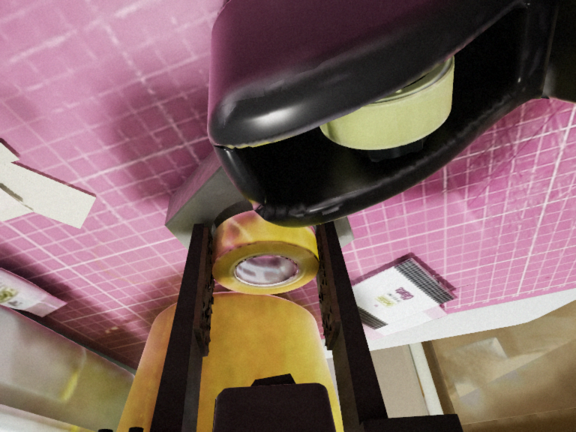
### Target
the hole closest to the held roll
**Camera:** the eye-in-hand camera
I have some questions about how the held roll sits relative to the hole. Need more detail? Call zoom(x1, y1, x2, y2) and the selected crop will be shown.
zoom(190, 110, 400, 320)
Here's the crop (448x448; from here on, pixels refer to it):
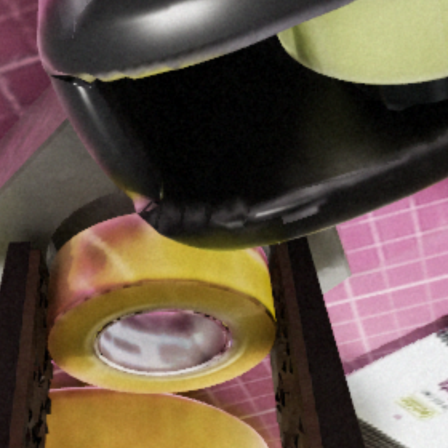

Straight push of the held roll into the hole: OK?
No. Swing the held roll's back end 5° nearer to the camera, pivoting on its leading end. Shift the held roll 2.3 mm further from the camera. Then push it straight in.

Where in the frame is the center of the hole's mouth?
(159, 263)

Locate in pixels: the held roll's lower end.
(160, 276)

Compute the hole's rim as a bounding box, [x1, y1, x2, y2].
[46, 186, 269, 326]

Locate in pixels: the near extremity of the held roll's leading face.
(157, 209)

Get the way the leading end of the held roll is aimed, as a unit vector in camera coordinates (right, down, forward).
[-0.07, -0.80, 0.59]

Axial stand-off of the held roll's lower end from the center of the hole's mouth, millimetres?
5.3 mm

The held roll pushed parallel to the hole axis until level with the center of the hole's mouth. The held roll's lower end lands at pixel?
(159, 256)

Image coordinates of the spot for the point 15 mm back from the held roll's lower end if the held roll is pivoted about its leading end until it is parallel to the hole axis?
(162, 337)
